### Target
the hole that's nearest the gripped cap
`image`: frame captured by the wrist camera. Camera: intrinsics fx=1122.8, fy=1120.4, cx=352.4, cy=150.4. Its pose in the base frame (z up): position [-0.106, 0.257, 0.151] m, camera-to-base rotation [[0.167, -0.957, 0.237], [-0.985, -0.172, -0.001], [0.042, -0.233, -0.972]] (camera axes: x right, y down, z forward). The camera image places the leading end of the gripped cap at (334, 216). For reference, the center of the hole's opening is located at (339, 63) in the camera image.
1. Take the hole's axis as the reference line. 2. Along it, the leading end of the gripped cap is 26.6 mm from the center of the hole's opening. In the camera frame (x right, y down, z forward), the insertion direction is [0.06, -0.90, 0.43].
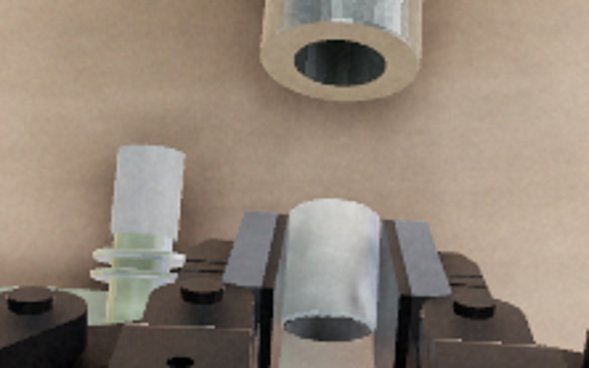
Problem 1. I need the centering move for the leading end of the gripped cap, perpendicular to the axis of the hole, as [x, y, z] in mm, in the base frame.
[0.3, 0.8, 1.9]
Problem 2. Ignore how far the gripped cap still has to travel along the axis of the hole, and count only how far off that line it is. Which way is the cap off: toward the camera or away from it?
Away from the camera, 2.0 mm.
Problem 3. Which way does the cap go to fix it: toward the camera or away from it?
Toward the camera, 2.0 mm.
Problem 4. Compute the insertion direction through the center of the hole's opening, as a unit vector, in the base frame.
[0.97, 0.10, -0.21]
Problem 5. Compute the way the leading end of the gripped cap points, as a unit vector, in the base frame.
[0.97, 0.11, -0.23]
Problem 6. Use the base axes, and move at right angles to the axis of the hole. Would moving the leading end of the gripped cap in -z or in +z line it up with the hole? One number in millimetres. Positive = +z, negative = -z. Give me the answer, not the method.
1.9
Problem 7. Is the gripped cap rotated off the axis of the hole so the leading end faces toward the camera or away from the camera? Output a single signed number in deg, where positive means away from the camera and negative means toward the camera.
1
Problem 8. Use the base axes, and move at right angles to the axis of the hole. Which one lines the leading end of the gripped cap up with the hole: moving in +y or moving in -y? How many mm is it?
+y, 0.8 mm
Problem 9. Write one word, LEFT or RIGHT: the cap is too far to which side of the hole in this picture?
RIGHT
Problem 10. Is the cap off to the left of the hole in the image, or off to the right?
It's off to the right.
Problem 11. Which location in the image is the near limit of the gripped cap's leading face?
(335, 196)
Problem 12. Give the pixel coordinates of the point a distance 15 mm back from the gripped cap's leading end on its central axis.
(329, 306)
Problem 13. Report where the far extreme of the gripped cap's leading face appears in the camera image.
(332, 233)
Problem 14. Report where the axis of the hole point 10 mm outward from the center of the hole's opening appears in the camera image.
(336, 117)
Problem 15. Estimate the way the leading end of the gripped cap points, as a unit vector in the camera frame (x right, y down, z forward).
[0.05, -0.89, 0.45]
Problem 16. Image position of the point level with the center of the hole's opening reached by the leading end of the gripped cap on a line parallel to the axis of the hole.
(344, 70)
